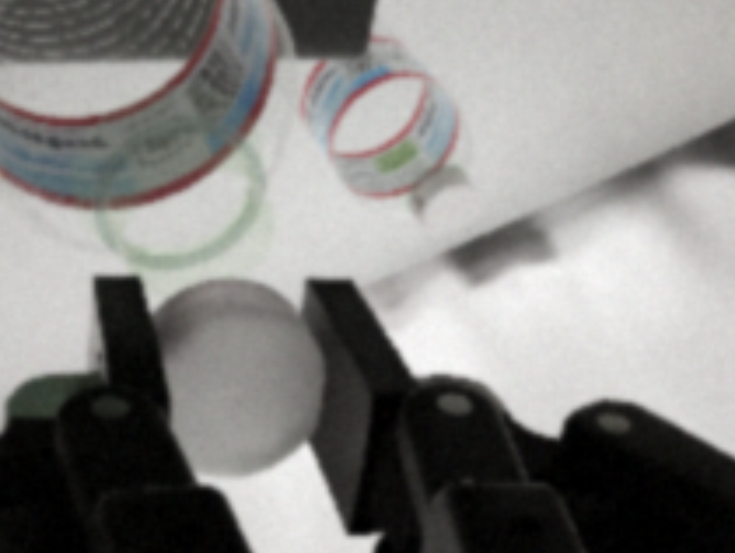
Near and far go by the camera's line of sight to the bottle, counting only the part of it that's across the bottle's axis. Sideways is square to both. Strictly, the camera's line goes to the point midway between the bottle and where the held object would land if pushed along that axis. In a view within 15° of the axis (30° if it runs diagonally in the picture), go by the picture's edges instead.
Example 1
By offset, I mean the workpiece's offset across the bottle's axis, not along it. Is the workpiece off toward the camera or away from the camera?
away from the camera
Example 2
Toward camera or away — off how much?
11.9 mm away from the camera.
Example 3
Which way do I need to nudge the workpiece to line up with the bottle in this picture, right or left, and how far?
Right, 4.2 mm
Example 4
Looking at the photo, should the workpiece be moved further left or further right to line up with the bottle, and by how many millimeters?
Further right, 4.2 mm
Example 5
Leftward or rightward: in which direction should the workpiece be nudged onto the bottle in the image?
Rightward
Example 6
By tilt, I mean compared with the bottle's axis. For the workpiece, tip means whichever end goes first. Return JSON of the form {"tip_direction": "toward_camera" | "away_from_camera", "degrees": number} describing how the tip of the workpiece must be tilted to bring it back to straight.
{"tip_direction": "toward_camera", "degrees": 20}
